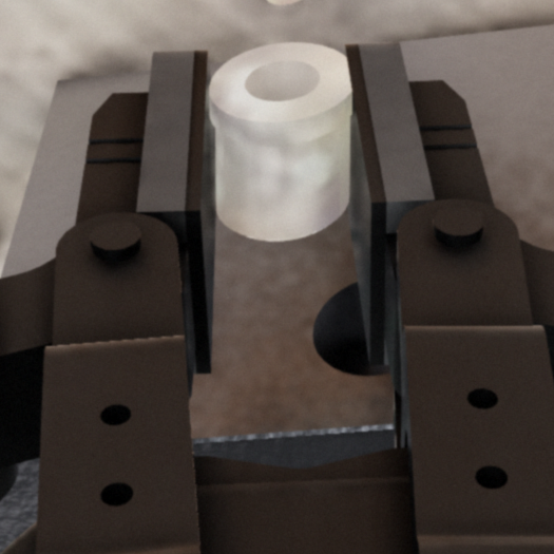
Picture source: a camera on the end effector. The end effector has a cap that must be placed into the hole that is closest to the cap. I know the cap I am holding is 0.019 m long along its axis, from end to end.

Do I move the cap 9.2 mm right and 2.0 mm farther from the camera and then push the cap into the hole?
Not yet. Swing the cap's back end 11° left and 5° closer to the camera, pivoting on its leading end. Then make that move, and guide it straight in.

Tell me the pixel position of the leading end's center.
(279, 209)

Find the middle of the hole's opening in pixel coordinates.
(378, 324)

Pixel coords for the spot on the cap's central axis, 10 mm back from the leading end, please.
(280, 140)

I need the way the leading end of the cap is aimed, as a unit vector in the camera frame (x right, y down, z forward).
[-0.01, 0.83, 0.55]

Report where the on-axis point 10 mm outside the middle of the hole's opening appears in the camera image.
(367, 269)

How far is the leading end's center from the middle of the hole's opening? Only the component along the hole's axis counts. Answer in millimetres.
24.8 mm

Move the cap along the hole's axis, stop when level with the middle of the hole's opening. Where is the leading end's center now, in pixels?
(313, 348)

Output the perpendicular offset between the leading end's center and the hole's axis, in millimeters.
9.5
